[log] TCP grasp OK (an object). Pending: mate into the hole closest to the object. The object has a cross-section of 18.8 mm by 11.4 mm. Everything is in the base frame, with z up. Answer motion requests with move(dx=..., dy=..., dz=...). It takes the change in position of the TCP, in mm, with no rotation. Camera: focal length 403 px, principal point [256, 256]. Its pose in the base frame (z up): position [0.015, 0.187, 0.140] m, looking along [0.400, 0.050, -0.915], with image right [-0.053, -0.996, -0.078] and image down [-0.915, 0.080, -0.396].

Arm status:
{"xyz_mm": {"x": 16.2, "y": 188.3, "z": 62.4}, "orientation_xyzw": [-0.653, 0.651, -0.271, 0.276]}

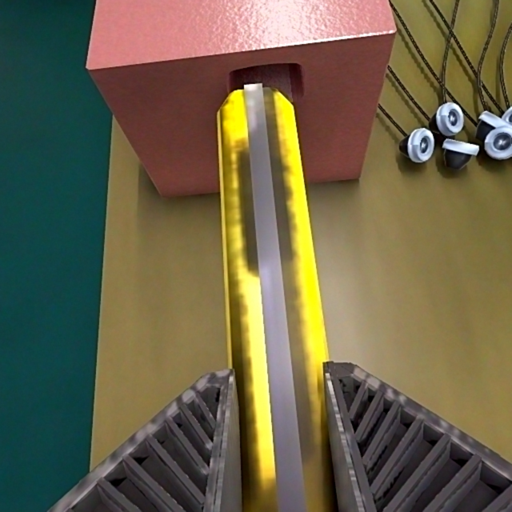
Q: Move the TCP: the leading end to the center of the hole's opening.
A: move(dx=11.3, dy=-3.4, dz=-5.9)
